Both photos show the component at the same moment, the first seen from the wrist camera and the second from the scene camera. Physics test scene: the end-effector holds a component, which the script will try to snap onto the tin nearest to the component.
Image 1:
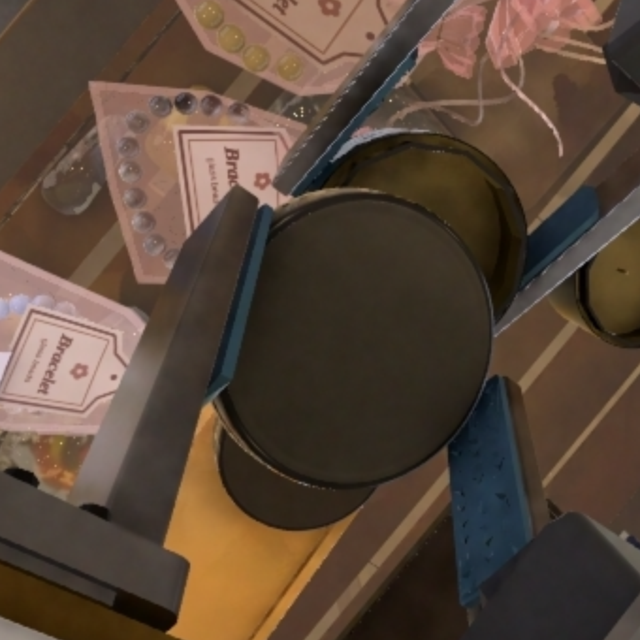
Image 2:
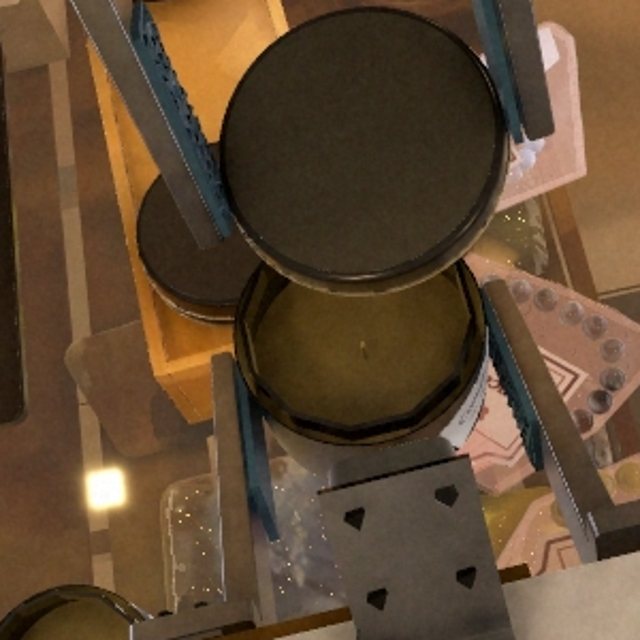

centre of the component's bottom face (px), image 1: (349, 336)
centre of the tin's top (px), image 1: (424, 253)
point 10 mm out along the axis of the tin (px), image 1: (434, 259)
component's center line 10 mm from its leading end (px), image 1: (365, 343)
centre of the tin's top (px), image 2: (354, 318)
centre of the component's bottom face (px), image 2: (363, 155)
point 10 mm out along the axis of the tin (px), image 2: (350, 301)
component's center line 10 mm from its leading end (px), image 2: (356, 140)
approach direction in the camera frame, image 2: [0.18, 0.38, 0.91]
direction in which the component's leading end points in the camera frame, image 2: [0.23, 0.17, 0.96]
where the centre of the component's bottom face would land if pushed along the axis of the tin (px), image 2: (375, 218)
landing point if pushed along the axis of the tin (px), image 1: (331, 306)
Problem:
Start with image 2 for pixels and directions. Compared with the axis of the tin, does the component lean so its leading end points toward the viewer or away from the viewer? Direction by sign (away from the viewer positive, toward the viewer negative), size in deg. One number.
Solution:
+12
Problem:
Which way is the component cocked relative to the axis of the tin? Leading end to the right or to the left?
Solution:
right
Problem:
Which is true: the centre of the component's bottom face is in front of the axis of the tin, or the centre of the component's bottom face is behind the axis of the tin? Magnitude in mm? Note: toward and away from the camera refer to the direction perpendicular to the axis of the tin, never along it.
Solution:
behind, 26.4 mm
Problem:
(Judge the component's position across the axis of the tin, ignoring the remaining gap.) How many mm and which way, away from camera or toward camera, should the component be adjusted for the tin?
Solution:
26.4 mm toward the camera.
